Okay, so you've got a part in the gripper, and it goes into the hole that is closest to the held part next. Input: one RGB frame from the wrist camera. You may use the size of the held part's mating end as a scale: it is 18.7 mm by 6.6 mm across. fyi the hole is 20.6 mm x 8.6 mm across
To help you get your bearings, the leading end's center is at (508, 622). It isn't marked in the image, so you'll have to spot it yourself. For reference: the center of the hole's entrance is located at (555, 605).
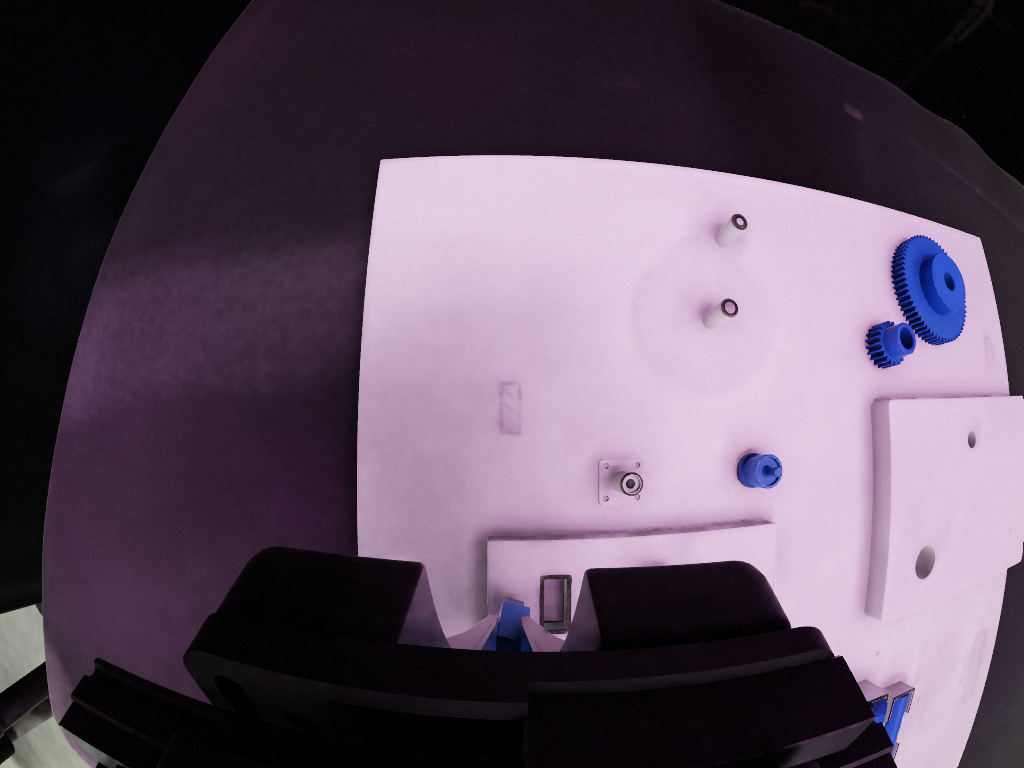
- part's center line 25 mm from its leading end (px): (507, 649)
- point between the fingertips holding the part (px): (508, 625)
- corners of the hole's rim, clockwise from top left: (544, 579), (567, 578), (566, 629), (543, 630)
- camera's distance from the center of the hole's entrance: 17.9 cm
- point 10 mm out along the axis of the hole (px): (558, 614)
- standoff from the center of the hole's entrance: 3.8 mm
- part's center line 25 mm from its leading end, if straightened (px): (509, 649)
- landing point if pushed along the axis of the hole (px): (508, 618)
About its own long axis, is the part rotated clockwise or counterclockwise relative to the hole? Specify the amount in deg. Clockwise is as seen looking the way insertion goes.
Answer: clockwise, 16 degrees
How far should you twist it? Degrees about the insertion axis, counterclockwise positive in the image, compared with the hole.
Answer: +16
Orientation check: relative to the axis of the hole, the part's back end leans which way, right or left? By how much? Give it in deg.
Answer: left, 1 degree
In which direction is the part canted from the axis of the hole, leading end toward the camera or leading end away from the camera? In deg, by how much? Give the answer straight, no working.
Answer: 0 degrees
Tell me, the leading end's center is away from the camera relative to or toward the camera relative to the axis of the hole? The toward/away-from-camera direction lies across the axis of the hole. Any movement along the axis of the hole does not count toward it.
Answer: away
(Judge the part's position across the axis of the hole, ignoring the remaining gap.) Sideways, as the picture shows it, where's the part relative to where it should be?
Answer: Too far left
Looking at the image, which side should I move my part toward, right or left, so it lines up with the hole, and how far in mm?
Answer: Right, 17.9 mm
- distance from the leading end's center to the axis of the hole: 18.0 mm
